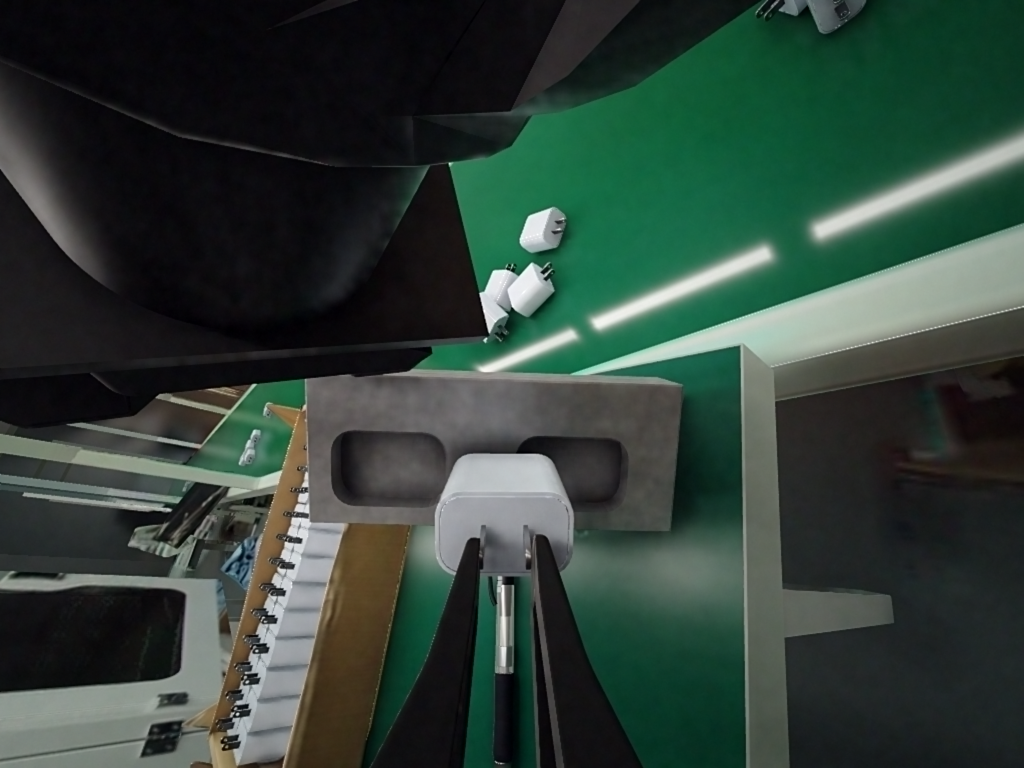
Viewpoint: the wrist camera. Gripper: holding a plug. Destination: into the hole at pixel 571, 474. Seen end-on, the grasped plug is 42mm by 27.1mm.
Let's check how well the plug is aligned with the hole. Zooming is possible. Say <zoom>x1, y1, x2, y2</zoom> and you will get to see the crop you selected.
<zoom>260, 290, 710, 740</zoom>
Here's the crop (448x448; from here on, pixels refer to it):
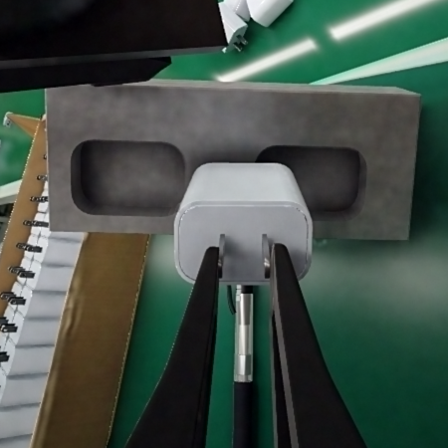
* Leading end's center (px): [243, 194]
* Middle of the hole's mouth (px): [309, 183]
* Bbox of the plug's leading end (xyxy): [191, 162, 294, 226]
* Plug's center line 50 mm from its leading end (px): [243, 255]
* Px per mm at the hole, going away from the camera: 2.3
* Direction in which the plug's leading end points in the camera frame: [-0.02, -0.10, 1.00]
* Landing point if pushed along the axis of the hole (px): [243, 189]
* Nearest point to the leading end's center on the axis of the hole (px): [312, 188]
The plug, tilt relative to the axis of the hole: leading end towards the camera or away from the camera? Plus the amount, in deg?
Away, 2°
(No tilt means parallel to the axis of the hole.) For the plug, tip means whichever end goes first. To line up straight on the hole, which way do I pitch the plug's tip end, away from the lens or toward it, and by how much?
Toward the lens, 2°
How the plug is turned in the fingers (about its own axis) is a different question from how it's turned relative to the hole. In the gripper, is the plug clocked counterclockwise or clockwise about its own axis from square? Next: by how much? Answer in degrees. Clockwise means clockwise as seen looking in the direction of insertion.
Counterclockwise, 2°
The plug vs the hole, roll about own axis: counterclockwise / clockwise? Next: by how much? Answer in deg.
Counterclockwise, 1°
